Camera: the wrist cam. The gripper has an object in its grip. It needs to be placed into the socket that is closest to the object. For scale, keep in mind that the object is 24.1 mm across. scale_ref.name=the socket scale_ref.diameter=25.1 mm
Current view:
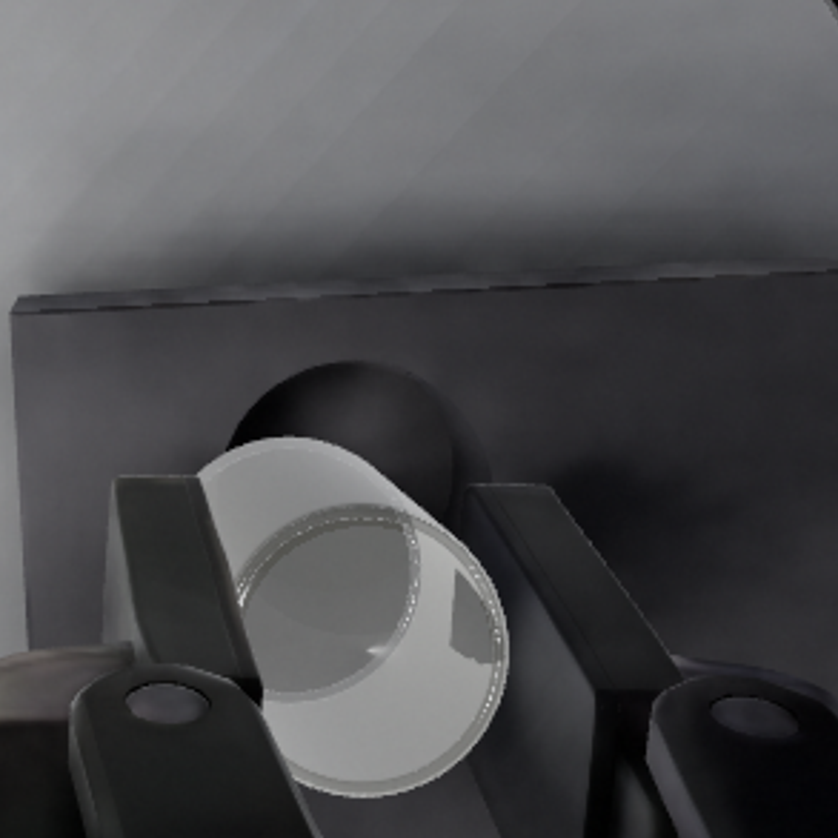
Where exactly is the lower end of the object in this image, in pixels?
(288, 569)

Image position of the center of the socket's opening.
(355, 498)

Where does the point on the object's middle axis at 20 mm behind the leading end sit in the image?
(329, 613)

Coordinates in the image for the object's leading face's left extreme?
(156, 569)

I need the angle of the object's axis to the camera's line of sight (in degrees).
13.6

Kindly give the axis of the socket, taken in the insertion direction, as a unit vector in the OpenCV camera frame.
[0.06, 0.02, 1.00]

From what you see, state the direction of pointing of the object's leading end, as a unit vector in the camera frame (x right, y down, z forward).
[0.00, 0.02, 1.00]

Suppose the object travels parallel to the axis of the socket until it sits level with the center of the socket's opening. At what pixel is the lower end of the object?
(286, 565)

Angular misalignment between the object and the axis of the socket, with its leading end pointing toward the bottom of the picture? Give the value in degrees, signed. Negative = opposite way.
0.3

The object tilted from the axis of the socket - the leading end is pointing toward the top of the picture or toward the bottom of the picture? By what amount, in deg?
0.3° down

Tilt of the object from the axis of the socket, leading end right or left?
left

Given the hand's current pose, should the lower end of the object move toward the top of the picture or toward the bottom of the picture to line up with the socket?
up

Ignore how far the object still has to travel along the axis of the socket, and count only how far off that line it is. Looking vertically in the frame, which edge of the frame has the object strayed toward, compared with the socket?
The bottom edge

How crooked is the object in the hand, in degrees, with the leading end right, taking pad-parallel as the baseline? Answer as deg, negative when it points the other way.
0.4

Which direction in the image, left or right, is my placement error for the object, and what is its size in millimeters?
Left, 6.3 mm
